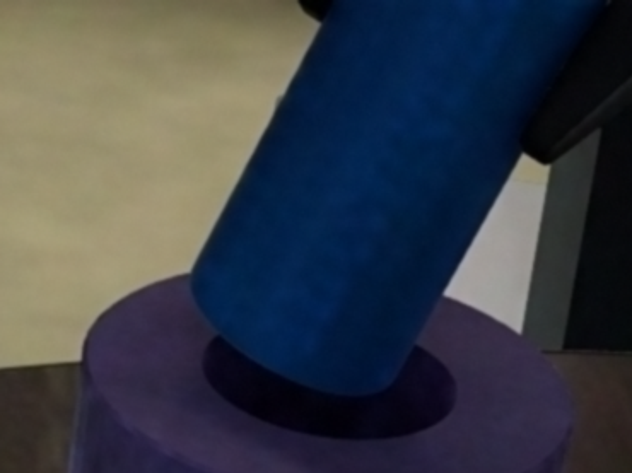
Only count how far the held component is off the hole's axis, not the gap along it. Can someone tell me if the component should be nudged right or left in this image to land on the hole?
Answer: It should be nudged right.
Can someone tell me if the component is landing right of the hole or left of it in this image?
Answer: It's landing left of it.
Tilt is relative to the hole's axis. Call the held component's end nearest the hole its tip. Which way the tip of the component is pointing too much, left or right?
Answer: It points too much to the left.
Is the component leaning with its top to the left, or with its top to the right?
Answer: Top to the right
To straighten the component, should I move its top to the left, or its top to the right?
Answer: Top to the left
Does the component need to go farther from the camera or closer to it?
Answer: Farther from the camera, by 2 mm.
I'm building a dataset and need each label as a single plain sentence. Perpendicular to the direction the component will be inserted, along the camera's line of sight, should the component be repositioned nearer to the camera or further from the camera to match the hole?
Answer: It should be repositioned further from the camera.
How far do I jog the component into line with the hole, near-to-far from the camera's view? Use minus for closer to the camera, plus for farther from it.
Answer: +2 mm
